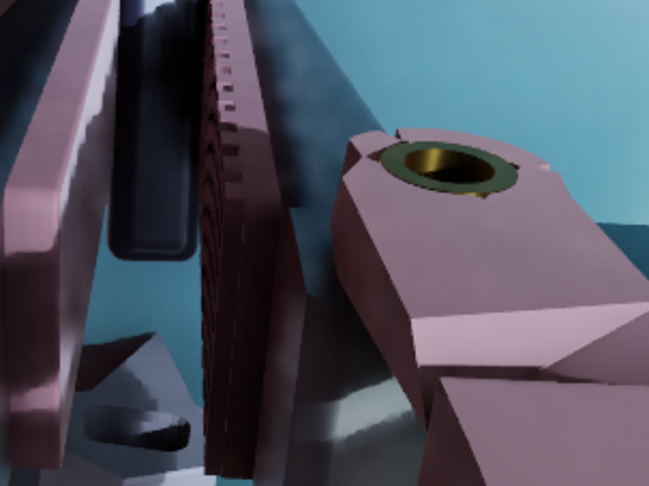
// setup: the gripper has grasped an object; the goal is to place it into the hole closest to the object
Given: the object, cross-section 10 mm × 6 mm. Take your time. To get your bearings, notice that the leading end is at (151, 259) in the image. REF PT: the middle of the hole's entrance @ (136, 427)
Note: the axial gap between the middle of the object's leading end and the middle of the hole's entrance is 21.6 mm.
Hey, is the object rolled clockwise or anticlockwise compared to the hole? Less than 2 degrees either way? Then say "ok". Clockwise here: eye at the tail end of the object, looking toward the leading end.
Anticlockwise

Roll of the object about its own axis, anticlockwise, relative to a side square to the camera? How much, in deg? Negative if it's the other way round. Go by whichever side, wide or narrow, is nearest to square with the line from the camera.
10

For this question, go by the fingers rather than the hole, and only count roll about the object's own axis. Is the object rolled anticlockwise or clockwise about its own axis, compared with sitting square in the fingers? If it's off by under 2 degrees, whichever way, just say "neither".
Anticlockwise

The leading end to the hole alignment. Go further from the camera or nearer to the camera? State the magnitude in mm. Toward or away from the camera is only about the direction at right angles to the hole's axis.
Further, 0.4 mm

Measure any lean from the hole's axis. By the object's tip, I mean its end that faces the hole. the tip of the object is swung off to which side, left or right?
right

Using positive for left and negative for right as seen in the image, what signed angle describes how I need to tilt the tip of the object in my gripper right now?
4°

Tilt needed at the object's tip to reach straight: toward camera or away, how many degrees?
Away, 10°

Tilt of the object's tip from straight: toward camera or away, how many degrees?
Toward, 10°

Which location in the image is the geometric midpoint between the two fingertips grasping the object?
(160, 71)

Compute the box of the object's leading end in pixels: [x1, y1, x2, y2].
[106, 254, 196, 265]

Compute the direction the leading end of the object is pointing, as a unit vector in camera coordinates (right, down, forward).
[-0.05, 0.98, 0.20]

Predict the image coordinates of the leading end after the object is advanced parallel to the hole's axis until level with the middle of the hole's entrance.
(132, 429)

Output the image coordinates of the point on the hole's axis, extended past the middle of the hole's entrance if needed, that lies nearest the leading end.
(155, 258)

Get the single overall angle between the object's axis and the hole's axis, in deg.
10 degrees
